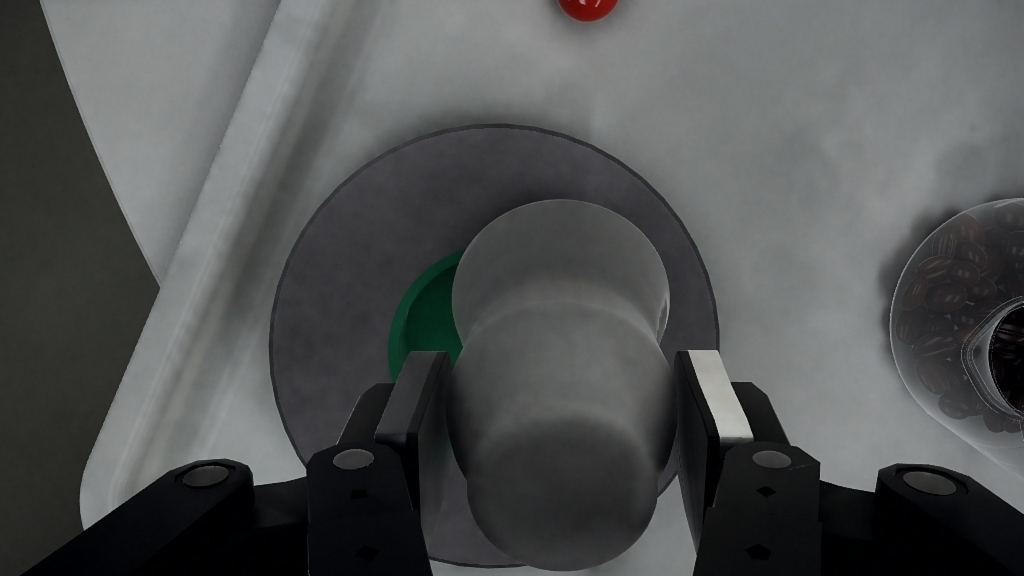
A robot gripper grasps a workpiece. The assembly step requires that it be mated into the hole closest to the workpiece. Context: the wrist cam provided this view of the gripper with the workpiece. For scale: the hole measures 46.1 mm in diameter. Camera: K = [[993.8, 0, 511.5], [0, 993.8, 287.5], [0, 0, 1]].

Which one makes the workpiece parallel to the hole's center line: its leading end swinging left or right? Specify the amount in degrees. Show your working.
Leading end at [560, 300]
50 mm back along its center line: [561, 430]
If it were straight, that would be at [589, 341]
The difference has a component of 25.5 px left
At about 6.24 px/mm, that's 25.5 / 6.24 = 4.1 mm
Its rear end leans asin(4.1 / 50) = 5° that way, so its leading end points right
=> 5° left
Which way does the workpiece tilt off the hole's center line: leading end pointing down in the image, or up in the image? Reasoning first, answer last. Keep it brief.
Leading end at [560, 300]
50 mm back along its center line: [561, 430]
If it were straight, that would be at [589, 341]
The difference has a component of 92.0 px down in the image
At about 6.15 px/mm, that's 92.0 / 6.15 = 15.0 mm
Its rear end leans asin(15.0 / 50) = 17° that way, so its leading end points up in the image
=> Up
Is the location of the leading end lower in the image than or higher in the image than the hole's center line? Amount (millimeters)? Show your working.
Leading end at [560, 300], hole at [496, 352]
Gap along the axis ≈ 27.1 mm
Pushed straight in, it lands at [549, 286]
Its miss has a component of 65.9 px up in the image
Scale that way ≈ 4.21 px/mm
Offset = 65.9 / 4.21 = 15.7 mm
=> 15.7 mm higher
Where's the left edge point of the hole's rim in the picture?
[398, 352]
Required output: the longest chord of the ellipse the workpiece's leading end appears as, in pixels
217
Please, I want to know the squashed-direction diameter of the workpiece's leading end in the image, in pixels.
196
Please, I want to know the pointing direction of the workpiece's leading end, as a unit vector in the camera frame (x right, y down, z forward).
[0.04, -0.41, 0.91]
